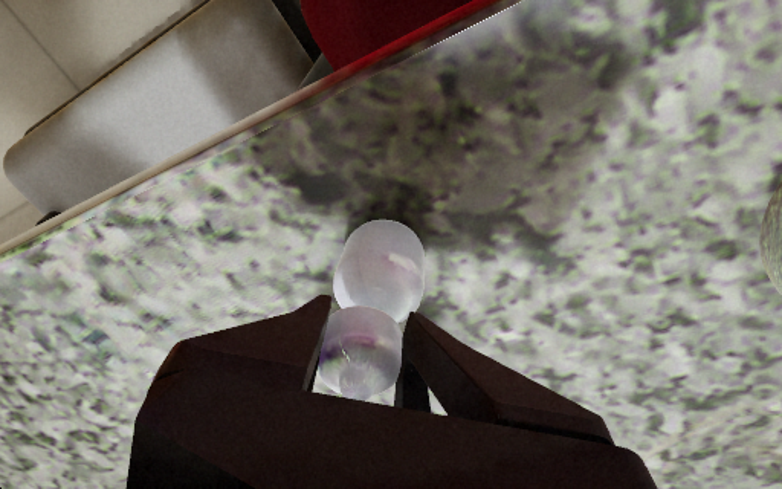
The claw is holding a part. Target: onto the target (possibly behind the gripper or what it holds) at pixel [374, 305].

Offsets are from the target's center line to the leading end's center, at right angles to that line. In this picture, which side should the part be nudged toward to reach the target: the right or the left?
It should be nudged toward the right.
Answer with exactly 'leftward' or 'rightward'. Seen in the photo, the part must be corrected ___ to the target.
rightward
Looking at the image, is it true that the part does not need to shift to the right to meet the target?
No
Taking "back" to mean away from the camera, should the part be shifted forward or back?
back
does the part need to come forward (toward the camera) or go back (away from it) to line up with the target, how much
back, 7 mm
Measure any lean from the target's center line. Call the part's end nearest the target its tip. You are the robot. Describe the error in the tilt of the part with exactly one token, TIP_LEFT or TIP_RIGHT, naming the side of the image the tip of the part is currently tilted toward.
TIP_LEFT
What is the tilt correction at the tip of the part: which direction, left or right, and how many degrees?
Right, 5°
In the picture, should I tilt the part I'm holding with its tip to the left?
No
